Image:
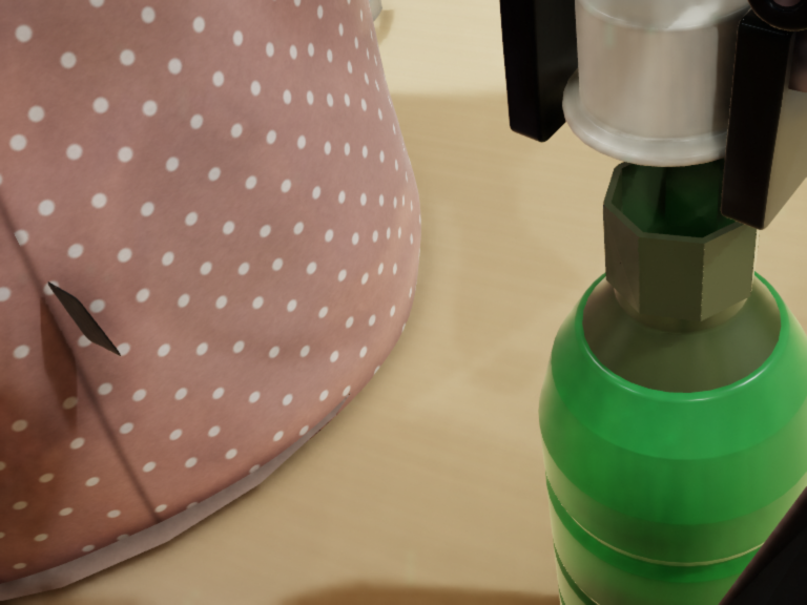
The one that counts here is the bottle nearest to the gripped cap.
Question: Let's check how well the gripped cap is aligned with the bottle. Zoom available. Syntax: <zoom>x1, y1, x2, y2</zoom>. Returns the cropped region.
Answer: <zoom>347, 0, 807, 460</zoom>
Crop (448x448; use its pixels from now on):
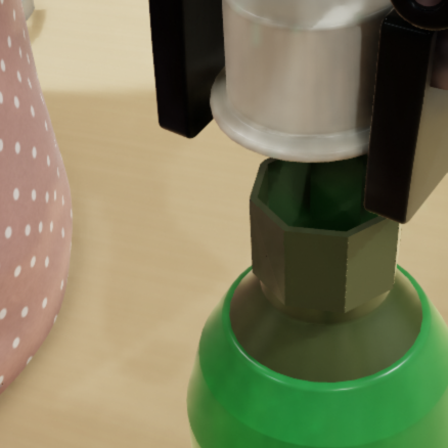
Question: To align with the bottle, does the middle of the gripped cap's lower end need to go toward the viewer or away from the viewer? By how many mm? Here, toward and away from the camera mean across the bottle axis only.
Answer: away, 3.4 mm
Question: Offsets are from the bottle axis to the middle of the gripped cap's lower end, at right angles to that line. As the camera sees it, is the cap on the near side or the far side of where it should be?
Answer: the near side
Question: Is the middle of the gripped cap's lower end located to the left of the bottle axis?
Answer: yes
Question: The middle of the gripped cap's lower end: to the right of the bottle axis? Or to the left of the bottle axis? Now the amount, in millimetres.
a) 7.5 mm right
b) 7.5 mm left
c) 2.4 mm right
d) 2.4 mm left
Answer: d
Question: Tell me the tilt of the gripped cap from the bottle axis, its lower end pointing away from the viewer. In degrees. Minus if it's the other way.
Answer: 1
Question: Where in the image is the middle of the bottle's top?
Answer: [328, 185]
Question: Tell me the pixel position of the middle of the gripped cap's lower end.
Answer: [316, 97]
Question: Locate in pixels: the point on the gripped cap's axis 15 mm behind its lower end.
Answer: [317, 20]
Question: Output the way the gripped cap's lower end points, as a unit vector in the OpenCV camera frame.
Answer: [0.17, 0.69, 0.70]
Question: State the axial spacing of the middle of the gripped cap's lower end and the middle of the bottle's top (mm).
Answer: 22.2 mm
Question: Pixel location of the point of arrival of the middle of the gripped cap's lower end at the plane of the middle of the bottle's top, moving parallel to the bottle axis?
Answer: [315, 197]
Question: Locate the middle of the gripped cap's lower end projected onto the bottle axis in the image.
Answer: [331, 85]
